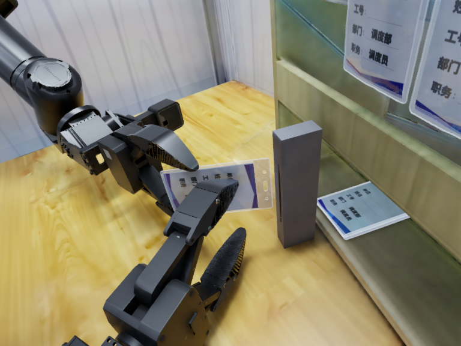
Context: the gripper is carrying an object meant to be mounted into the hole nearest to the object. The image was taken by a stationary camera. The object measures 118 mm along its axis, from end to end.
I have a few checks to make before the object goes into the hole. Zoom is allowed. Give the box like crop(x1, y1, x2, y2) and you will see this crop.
crop(150, 100, 310, 260)
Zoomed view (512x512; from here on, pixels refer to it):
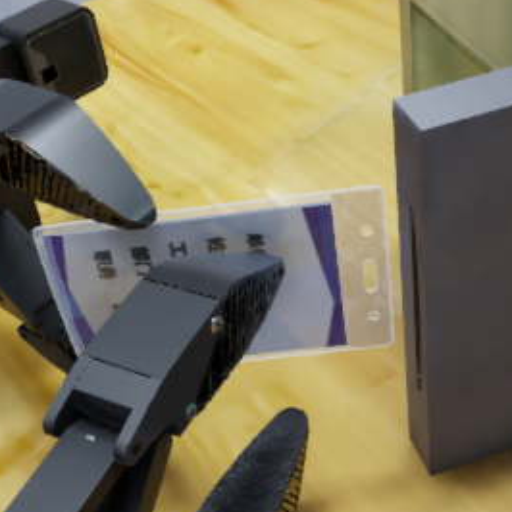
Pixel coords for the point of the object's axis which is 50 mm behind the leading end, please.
(247, 288)
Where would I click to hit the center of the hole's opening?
(417, 309)
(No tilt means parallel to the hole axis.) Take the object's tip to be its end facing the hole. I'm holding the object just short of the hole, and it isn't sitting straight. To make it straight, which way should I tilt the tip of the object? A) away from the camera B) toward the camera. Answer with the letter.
A
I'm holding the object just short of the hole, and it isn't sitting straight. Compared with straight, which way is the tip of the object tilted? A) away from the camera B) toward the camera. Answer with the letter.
B
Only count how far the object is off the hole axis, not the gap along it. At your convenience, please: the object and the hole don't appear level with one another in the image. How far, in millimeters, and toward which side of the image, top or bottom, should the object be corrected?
Toward the bottom, 15.3 mm
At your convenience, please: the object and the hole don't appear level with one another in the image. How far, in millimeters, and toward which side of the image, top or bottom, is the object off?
Toward the top, 15.3 mm
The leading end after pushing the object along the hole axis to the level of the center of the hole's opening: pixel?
(413, 264)
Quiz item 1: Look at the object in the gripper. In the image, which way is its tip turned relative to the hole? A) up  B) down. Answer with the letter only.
B
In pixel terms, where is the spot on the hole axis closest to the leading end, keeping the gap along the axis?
(394, 316)
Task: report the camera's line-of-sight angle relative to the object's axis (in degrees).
86°
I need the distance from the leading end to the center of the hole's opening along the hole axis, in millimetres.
8.8 mm
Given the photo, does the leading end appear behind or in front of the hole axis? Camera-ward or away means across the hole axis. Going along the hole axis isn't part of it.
In front
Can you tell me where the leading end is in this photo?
(390, 272)
